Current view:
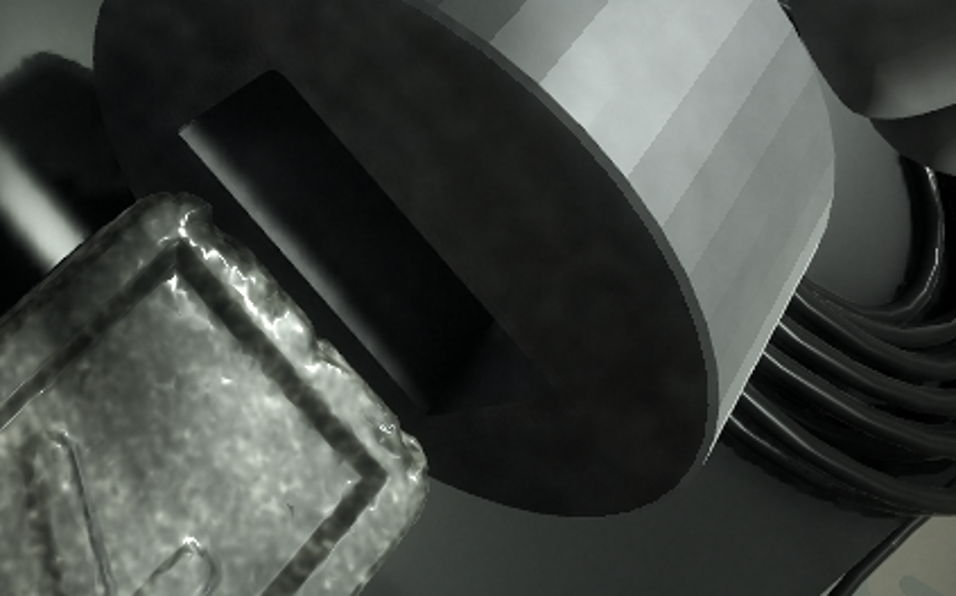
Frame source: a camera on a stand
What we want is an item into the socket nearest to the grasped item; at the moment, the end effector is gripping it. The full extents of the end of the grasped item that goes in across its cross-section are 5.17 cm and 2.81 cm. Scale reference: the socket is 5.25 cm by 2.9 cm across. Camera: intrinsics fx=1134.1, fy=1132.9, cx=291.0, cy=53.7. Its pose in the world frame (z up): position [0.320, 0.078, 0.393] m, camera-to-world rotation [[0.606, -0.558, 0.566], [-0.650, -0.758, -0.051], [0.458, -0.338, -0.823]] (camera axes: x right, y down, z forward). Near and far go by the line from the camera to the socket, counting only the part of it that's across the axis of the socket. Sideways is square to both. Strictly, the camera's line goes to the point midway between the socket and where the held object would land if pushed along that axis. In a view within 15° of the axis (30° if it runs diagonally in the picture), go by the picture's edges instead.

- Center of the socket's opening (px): (355,254)
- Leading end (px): (280,324)
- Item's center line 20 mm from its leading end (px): (174,439)
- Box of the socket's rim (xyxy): [176, 59, 562, 416]
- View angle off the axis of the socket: 60.4°
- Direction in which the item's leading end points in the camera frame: [0.65, -0.59, 0.48]
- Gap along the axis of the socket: 0.008 m
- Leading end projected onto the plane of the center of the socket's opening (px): (318,281)
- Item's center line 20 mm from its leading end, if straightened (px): (179,438)
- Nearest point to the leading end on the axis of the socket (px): (316,299)

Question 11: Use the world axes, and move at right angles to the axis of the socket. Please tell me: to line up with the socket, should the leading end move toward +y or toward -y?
+y

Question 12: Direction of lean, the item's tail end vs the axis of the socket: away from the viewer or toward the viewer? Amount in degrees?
5.7° away

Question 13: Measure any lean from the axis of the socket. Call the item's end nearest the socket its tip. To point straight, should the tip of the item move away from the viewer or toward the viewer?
away

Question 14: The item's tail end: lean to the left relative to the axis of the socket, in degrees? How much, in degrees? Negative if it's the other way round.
1.5

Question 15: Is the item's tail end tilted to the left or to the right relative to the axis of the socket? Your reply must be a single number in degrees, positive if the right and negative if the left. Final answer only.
-1.5

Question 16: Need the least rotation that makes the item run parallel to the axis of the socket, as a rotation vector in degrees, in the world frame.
[0, 6, 0]

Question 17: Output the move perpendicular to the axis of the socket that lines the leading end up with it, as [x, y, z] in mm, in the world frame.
[0.0, 1.8, 12.3]

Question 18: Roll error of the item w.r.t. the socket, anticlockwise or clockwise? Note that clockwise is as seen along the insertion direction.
Anticlockwise

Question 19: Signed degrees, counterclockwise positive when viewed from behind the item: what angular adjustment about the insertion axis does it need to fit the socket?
-2.8

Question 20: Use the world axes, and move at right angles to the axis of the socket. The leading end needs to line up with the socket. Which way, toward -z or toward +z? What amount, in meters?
0.012 m +z

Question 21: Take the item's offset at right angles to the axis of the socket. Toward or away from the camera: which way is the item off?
Away from the camera

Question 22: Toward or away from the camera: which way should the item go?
Toward the camera

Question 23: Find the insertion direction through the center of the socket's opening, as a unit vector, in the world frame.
[1.00, 0.00, 0.00]
